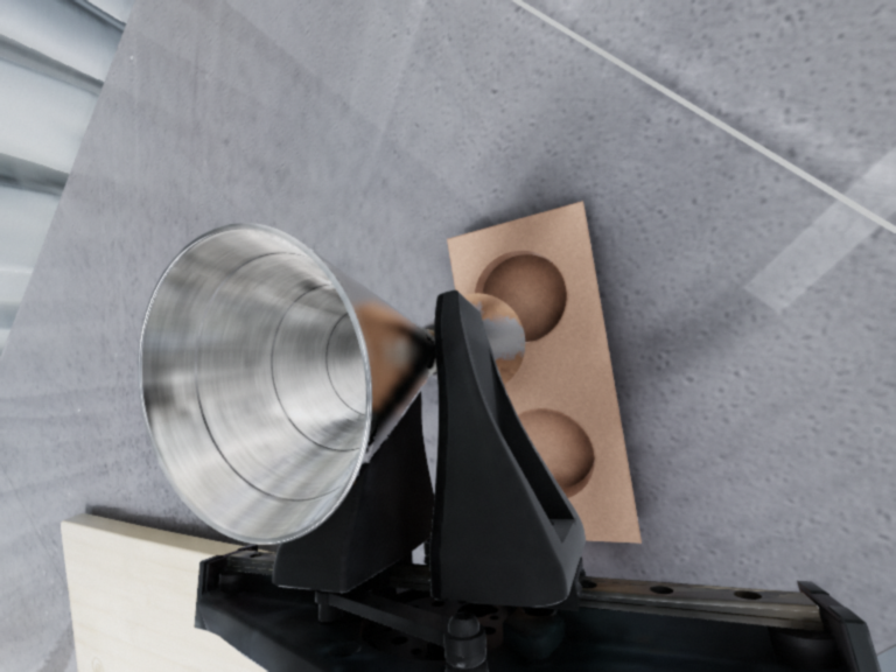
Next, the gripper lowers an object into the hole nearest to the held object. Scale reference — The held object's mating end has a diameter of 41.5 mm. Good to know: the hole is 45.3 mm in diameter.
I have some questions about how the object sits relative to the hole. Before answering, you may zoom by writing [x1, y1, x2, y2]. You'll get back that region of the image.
[150, 30, 690, 570]
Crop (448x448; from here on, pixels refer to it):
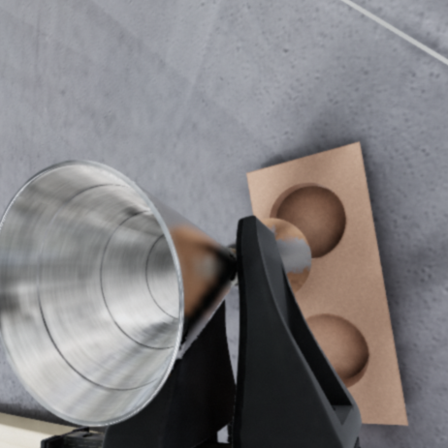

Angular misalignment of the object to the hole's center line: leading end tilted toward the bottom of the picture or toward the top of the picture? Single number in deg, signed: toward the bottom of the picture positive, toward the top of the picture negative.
1

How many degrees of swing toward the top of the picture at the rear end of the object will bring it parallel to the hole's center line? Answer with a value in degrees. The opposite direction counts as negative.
-1

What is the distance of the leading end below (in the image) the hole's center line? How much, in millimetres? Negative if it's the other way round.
20.3

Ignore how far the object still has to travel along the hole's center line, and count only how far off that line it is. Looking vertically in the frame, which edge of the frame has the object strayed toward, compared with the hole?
The bottom edge

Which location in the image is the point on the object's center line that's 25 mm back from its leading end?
(252, 262)

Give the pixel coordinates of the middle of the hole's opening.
(305, 221)

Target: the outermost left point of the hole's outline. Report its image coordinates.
(269, 222)

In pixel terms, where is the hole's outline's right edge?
(345, 220)

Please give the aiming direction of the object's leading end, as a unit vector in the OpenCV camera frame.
[0.38, -0.04, 0.92]

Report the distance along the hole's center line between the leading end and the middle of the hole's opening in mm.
Can't tell exactly from nearly end-on: probably 16 to 36 mm. A look from the side would help.

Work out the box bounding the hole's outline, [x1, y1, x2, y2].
[269, 182, 345, 259]

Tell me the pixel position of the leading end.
(270, 259)

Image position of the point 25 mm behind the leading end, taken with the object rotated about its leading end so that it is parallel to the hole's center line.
(252, 263)

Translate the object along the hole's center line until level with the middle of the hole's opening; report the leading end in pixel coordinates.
(287, 255)

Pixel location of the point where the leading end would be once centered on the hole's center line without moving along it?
(291, 218)
